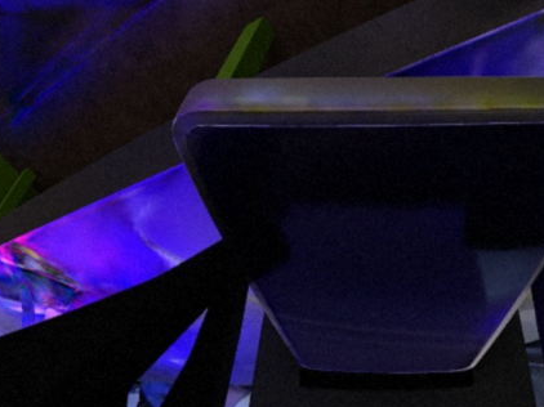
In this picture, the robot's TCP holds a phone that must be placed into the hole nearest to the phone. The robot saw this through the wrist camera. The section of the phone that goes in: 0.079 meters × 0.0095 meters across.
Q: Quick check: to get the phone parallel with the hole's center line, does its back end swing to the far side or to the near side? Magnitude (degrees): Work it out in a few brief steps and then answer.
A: If it were straight, the phone would be seen about 19° from end-on
It's seen about 14° from end-on
Its back end leans 19 - 14 = 5° to the near side, so its leading end points to the far side
=> 5° to the far side
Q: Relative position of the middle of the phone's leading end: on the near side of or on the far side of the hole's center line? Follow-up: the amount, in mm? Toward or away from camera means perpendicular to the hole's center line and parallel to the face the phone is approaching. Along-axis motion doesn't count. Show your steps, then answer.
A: Leading end at [387, 364], hole at [386, 379]
Gap along the axis ≈ 1.8 mm
Pushed straight in, it lands at [386, 365]
Its miss has a component of 14.2 px to the far side
Scale that way ≈ 1.93 px/mm
Offset = 14.2 / 1.93 = 7.4 mm
=> 7.4 mm to the far side
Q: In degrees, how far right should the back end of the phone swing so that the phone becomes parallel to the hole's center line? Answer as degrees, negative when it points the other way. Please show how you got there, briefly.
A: Leading end at [387, 364]
50 mm back along its center line: [389, 331]
If it were straight, that would be at [390, 321]
The difference has a component of 0.6 px left
At about 2.75 px/mm, that's 0.6 / 2.75 = 0.2 mm
Its back end leans asin(0.2 / 50) = 0° that way
=> 0
